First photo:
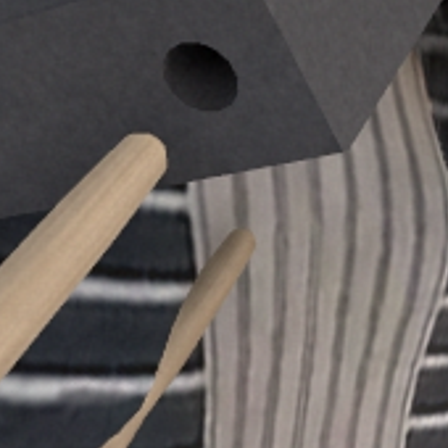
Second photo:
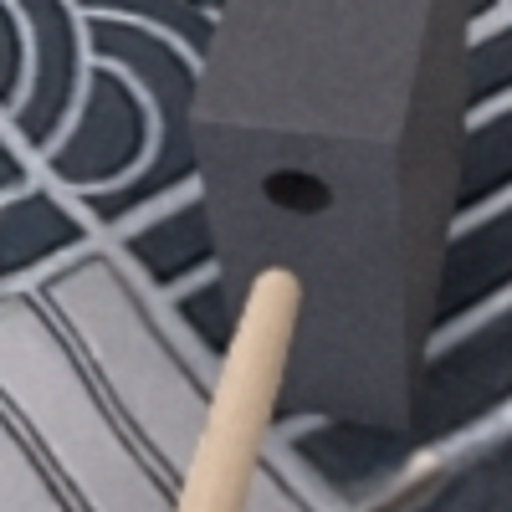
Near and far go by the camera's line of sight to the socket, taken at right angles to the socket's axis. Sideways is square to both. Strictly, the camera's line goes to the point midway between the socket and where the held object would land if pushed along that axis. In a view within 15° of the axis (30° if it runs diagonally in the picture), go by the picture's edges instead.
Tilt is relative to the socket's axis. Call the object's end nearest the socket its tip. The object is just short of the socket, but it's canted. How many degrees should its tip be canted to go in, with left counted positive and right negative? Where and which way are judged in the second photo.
+2°
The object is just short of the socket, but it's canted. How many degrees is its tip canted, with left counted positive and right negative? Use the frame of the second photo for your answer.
-2°
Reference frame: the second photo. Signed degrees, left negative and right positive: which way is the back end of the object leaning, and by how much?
-2°
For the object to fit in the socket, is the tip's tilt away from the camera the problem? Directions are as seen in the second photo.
No
